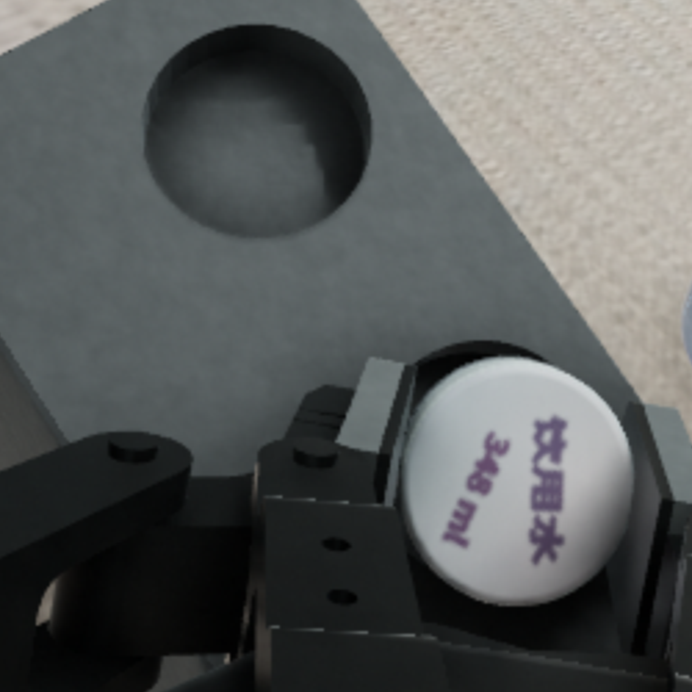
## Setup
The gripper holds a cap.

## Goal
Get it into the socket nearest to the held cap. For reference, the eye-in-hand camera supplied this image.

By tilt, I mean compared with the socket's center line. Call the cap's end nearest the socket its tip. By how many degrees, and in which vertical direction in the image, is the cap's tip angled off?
8.8° up

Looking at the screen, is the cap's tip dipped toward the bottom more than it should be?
No

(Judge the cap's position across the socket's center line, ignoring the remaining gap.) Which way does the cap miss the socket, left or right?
right

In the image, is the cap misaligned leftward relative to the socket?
No

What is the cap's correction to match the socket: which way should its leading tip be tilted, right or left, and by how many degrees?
Left, 9.2 degrees

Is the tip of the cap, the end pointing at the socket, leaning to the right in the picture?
Yes

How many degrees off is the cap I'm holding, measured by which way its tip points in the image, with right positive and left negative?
9.2°

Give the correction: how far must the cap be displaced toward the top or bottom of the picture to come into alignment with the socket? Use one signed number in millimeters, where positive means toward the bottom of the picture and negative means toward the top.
-2.0 mm

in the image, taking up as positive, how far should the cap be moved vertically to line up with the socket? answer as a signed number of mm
+2.0 mm

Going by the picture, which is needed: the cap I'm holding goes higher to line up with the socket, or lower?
higher
